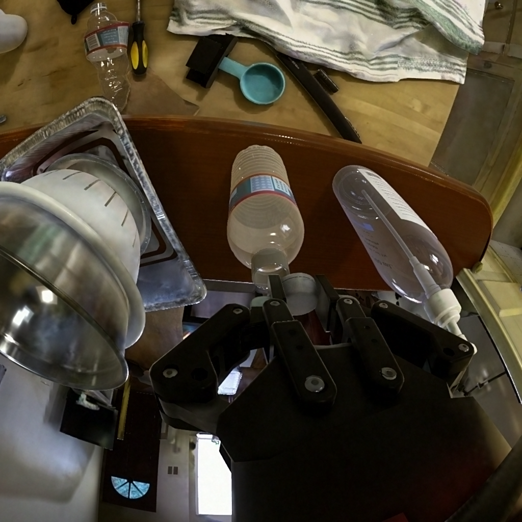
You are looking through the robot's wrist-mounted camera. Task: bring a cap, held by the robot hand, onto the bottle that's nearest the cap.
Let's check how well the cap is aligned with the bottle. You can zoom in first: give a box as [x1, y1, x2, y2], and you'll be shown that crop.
[230, 220, 370, 360]
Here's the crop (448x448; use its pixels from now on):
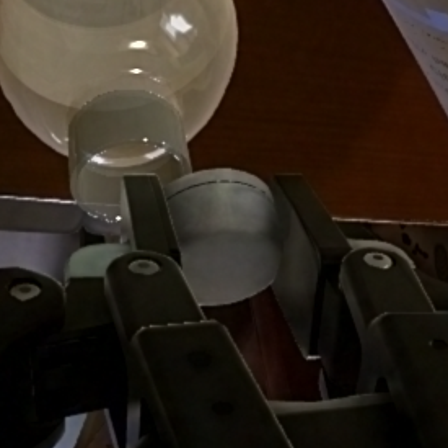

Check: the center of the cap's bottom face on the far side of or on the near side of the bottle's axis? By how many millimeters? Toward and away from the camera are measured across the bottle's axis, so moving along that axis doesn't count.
3 mm to the far side

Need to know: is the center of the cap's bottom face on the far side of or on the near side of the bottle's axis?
Far side

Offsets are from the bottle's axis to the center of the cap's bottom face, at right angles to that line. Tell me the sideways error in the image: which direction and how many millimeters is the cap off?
Right, 15 mm

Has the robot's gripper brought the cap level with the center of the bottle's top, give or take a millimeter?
No

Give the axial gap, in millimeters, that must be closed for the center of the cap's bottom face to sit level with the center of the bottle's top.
8 mm

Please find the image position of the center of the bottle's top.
(131, 183)

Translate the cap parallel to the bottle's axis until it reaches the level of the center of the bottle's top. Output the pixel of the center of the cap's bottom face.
(204, 182)

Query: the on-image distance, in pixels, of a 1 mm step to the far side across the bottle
3.3

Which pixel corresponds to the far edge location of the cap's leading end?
(214, 251)

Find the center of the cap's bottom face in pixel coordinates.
(210, 211)
